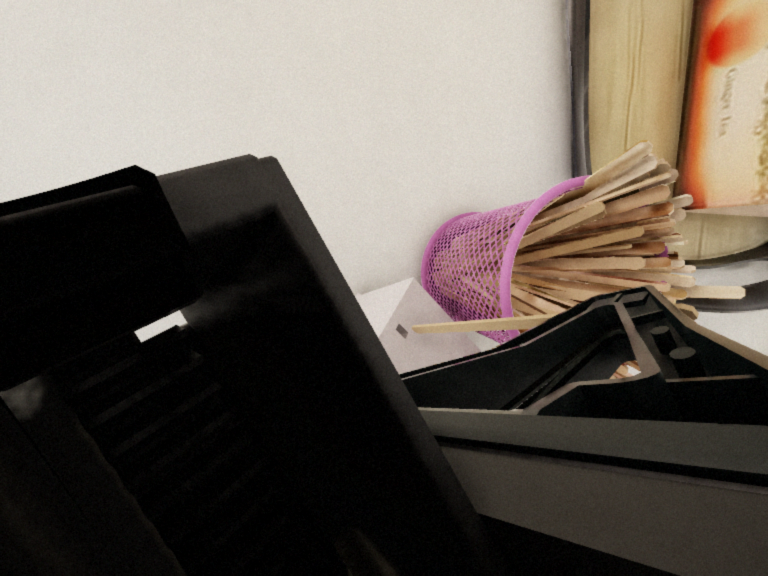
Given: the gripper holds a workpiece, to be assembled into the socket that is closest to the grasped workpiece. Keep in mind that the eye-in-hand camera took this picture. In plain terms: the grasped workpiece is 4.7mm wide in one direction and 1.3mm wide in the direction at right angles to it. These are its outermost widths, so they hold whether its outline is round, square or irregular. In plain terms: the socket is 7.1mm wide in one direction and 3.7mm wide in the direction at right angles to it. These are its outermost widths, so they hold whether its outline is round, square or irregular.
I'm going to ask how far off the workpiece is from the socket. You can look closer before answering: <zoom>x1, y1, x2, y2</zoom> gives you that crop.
<zoom>380, 270, 490, 380</zoom>
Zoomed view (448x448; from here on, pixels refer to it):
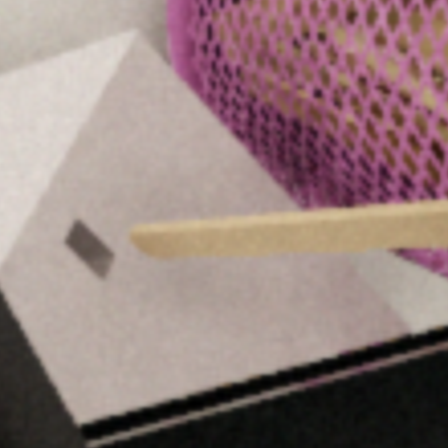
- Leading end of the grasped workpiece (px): (138, 242)
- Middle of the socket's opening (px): (90, 249)
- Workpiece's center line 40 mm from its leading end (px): (370, 228)
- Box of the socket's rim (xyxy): [63, 217, 116, 281]
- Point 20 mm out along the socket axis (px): (210, 228)
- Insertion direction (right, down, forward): [-0.60, 0.20, 0.77]
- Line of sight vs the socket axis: 40°
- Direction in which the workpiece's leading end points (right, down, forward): [-0.46, 0.13, 0.88]
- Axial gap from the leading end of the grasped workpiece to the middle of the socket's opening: 5.6 mm
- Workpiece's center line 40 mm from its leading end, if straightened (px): (421, 193)
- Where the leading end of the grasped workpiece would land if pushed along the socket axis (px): (107, 248)
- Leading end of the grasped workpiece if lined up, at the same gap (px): (121, 243)
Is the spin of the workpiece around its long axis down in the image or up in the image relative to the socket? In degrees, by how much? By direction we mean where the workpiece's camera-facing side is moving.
Can't tell exactly from this view: probably between 4° up and 28° down. A closer look or another angle would help.
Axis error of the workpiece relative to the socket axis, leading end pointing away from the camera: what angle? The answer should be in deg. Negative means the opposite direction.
11
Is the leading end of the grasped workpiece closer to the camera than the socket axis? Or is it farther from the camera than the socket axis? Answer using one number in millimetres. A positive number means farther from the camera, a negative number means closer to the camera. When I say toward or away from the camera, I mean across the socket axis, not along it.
2.6
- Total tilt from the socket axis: 11°
